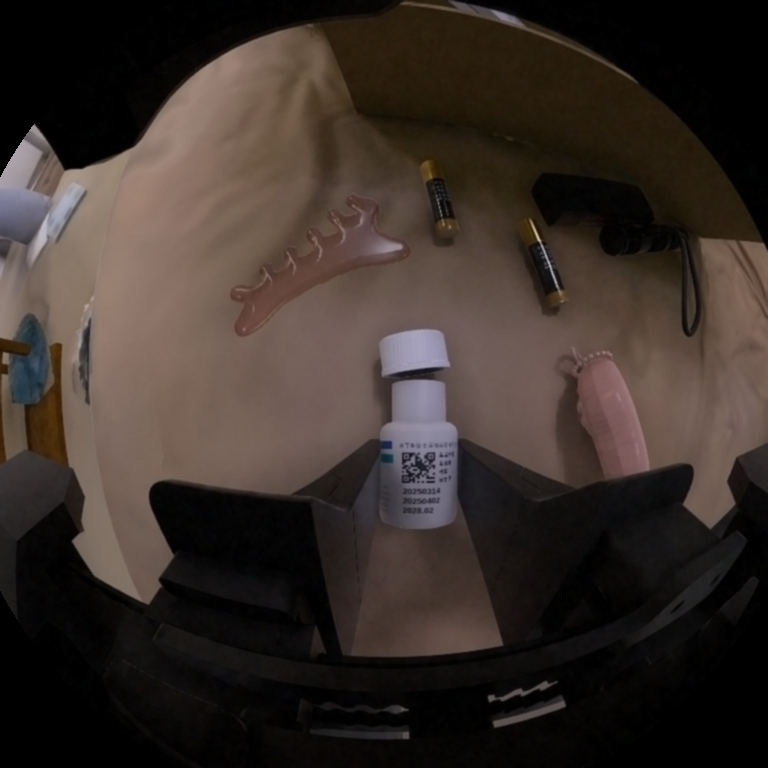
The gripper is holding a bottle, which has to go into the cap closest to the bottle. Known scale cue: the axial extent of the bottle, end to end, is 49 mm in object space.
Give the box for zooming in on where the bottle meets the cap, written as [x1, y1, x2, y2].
[290, 290, 520, 520]
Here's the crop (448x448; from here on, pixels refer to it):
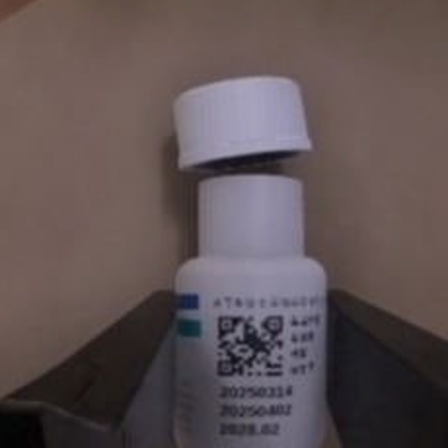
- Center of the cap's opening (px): [245, 160]
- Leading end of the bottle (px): [250, 185]
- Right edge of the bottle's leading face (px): [302, 184]
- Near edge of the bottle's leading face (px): [250, 174]
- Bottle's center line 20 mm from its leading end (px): [251, 294]
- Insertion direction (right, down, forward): [-0.13, -0.99, 0.07]
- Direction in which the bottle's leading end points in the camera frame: [0.01, -0.98, 0.19]
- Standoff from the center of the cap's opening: 4.6 mm
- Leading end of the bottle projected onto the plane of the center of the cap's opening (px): [247, 160]
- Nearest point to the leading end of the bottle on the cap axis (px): [249, 185]
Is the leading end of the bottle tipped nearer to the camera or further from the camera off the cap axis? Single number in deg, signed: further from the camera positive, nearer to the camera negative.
8
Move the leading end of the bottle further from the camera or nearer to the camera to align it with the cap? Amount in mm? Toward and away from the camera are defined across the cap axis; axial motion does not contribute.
Hard to tell from this view: probably between 4.0 mm nearer and 12.0 mm further. A closer look or another angle would help.
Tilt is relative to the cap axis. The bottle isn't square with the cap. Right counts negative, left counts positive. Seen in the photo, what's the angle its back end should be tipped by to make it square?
-7°
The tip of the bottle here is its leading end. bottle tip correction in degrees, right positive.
-7
